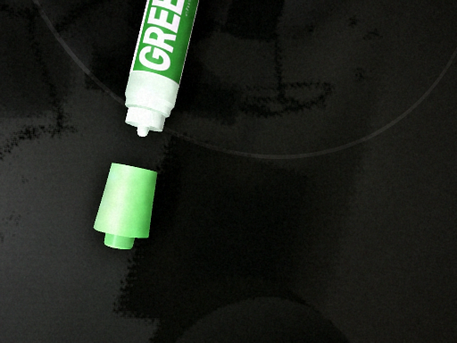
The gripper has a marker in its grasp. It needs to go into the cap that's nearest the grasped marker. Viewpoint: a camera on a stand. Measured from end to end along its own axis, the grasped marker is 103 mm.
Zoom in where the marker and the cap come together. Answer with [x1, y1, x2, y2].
[30, 0, 260, 230]
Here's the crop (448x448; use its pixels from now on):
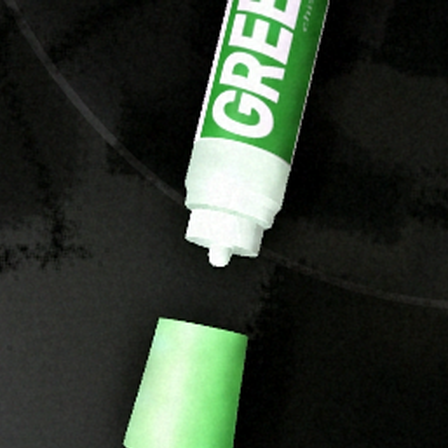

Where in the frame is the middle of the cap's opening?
[204, 327]

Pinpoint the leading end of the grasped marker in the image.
[217, 266]

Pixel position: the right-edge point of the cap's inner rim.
[244, 335]

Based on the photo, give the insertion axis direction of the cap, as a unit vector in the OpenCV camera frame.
[-0.19, 0.98, -0.07]

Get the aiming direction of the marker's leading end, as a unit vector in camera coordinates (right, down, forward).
[-0.21, 0.97, -0.07]

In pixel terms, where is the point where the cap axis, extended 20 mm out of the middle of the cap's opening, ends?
[227, 219]

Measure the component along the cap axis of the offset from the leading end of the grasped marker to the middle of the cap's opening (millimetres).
11 mm

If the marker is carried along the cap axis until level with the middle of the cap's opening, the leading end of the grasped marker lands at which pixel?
[204, 327]

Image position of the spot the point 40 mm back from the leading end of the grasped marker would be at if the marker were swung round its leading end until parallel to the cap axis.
[261, 58]

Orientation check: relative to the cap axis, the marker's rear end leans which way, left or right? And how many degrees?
right, 1.1 degrees
